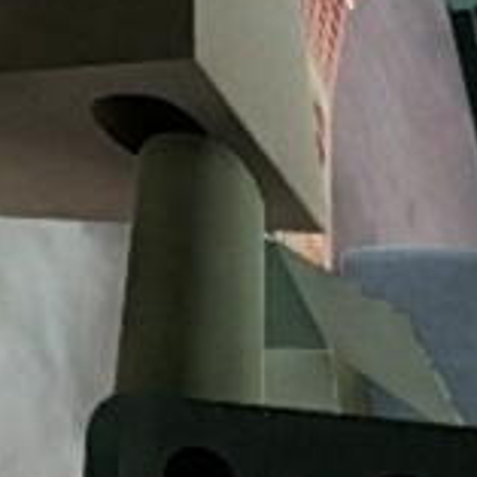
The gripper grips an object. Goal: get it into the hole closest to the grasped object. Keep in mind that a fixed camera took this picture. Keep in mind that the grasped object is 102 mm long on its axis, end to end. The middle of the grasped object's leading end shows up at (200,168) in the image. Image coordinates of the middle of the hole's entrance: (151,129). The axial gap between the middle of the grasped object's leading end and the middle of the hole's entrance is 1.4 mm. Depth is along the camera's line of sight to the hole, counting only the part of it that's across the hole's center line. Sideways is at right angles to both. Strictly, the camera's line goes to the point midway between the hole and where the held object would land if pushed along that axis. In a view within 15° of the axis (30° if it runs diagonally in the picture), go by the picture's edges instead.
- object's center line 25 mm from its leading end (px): (191,339)
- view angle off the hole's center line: 60°
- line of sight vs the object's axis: 56°
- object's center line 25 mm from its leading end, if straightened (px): (204,352)
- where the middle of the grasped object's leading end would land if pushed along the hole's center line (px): (200,159)
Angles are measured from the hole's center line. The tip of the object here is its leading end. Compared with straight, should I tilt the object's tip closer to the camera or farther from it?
Closer to the camera.
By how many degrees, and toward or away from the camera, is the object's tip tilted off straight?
6 degrees, away from the camera.
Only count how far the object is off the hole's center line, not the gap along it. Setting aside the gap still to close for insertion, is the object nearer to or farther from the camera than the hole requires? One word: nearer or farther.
farther
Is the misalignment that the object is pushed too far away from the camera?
Yes
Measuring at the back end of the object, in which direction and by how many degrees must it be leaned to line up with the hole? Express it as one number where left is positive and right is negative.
-3°
